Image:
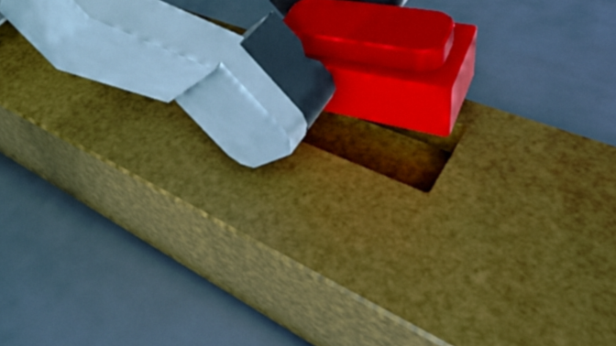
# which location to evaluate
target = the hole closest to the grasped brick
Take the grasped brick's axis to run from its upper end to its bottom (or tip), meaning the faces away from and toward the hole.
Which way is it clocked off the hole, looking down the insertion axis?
Counterclockwise

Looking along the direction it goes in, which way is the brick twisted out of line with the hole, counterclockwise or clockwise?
It's twisted 7° counterclockwise out of line.

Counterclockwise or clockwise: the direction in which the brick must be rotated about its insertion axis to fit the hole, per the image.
clockwise

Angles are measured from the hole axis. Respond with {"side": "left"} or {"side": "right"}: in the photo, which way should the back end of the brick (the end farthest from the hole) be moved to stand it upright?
{"side": "right"}

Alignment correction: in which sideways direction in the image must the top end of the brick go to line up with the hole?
Right

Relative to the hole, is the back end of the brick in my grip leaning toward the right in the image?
No

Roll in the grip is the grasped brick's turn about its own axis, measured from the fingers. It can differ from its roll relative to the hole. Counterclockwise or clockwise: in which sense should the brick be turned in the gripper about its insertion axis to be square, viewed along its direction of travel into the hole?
Clockwise

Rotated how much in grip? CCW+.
+6°

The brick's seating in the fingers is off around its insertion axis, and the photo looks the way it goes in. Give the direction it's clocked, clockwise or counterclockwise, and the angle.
counterclockwise, 6°

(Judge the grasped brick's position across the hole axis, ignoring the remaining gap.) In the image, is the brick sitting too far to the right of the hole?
Yes

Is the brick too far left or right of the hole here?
right

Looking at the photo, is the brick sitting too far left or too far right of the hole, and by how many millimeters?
Too far right, 1 mm
